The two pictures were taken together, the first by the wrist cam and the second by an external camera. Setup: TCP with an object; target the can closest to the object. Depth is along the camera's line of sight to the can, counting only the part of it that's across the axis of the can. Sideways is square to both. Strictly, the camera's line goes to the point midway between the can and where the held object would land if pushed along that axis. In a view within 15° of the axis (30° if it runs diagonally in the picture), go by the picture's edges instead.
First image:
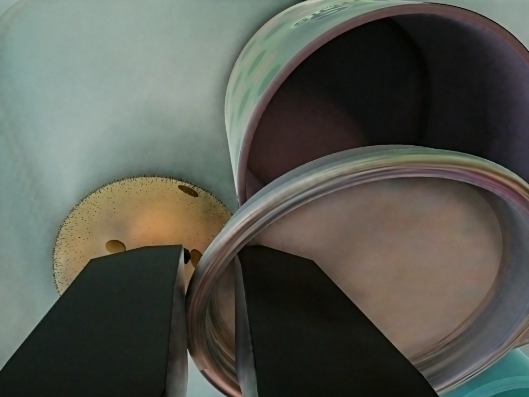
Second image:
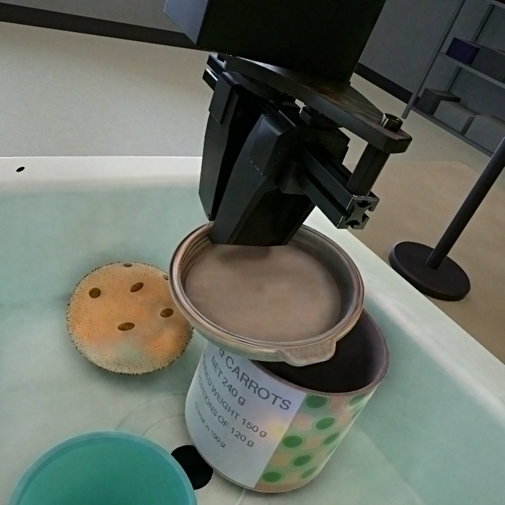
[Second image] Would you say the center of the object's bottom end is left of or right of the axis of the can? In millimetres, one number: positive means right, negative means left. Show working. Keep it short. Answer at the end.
Leading end at (264,292), can at (306,324)
Gap along the axis ≈ 8.8 mm
Pushed straight in, it lands at (256,311)
Its miss has a component of 51.6 px left
Scale that way ≈ 2.84 px/mm
Offset = 51.6 / 2.84 = 18.2 mm
Answer: -18.2
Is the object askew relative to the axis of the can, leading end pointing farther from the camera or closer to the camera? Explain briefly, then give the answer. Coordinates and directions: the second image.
Leading end at (264,292)
10 mm back along its center line: (268,271)
If it were straight, that would be at (273,270)
The difference has a component of 2.7 px closer to the camera
At about 1.68 px/mm, that's 2.7 / 1.68 = 1.6 mm
Its rear end leans asin(1.6 / 10) = 9° that way, so its leading end points farther from the camera
Answer: Farther
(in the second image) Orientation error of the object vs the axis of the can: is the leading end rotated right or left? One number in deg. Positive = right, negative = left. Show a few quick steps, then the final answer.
Leading end at (264,292)
10 mm back along its center line: (268,271)
If it were straight, that would be at (273,270)
The difference has a component of 4.2 px left
At about 3.02 px/mm, that's 4.2 / 3.02 = 1.4 mm
Its rear end leans asin(1.4 / 10) = 8° that way, so its leading end points right
Answer: 8
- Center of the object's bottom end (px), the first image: (359,280)
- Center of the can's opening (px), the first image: (399,178)
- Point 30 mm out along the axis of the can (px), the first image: (481,258)
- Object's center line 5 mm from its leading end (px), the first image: (367,300)
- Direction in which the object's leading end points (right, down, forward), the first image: [-0.12, -0.58, 0.80]
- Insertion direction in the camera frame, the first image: [-0.11, -0.40, 0.91]
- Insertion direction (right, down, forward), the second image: [-0.31, 0.79, 0.54]
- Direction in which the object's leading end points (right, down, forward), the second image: [-0.12, 0.75, 0.64]
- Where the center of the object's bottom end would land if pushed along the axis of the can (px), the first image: (346,256)
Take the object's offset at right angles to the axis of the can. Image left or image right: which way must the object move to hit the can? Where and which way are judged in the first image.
Image right
